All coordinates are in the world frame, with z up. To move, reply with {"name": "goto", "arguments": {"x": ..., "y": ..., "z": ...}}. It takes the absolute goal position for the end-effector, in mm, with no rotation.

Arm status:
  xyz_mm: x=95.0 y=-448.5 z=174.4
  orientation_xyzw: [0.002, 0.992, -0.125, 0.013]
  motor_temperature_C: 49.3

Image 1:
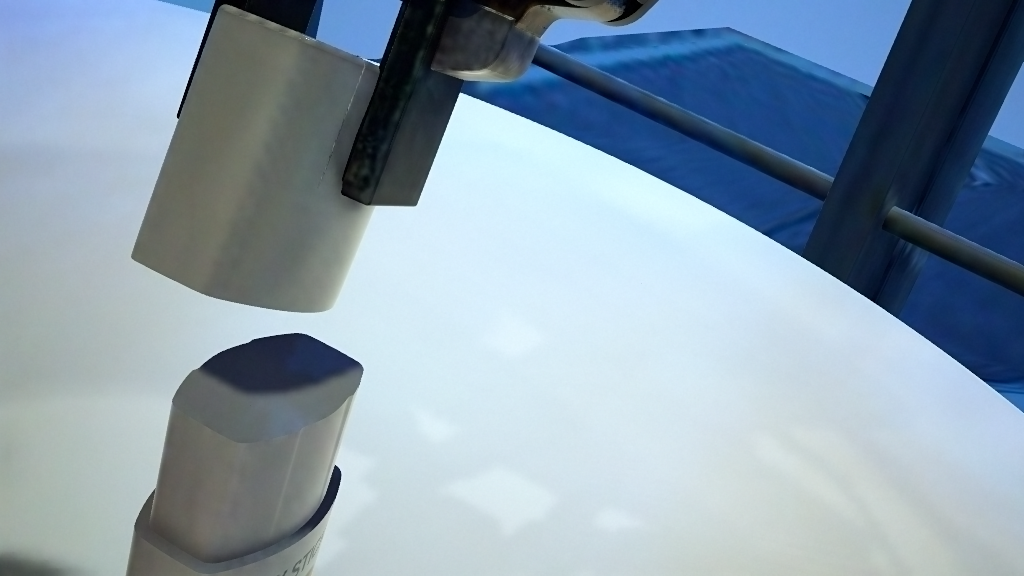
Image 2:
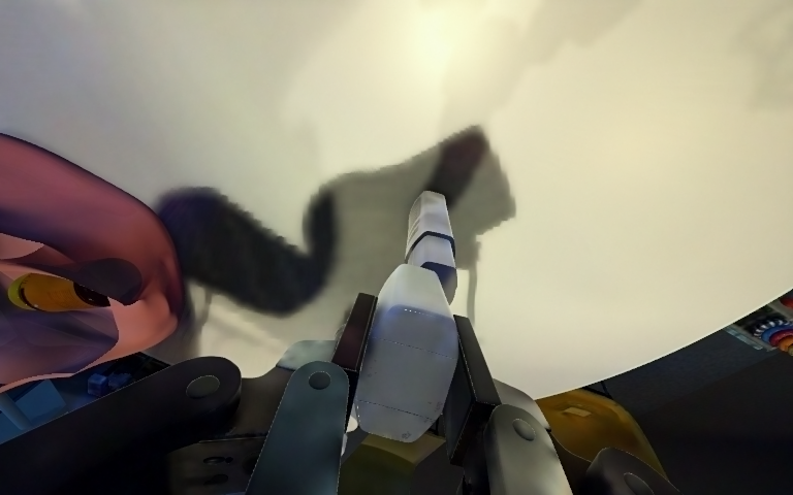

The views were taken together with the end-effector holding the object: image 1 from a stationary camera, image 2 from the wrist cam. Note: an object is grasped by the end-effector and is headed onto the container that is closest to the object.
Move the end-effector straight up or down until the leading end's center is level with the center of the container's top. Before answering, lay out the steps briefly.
Now at x=95.0 y=-448.5 z=174.4
Move by x=0.0 y=0.0 z=-15.9
x: 95.0 + 0.0 = 95.0
y: -448.5 + 0.0 = -448.5
z: 174.4 - 15.9 = 158.5
=> {"name": "goto", "arguments": {"x": 95.0, "y": -448.5, "z": 158.5}}
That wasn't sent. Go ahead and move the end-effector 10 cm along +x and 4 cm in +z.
{"name": "goto", "arguments": {"x": 195.0, "y": -448.5, "z": 214.4}}
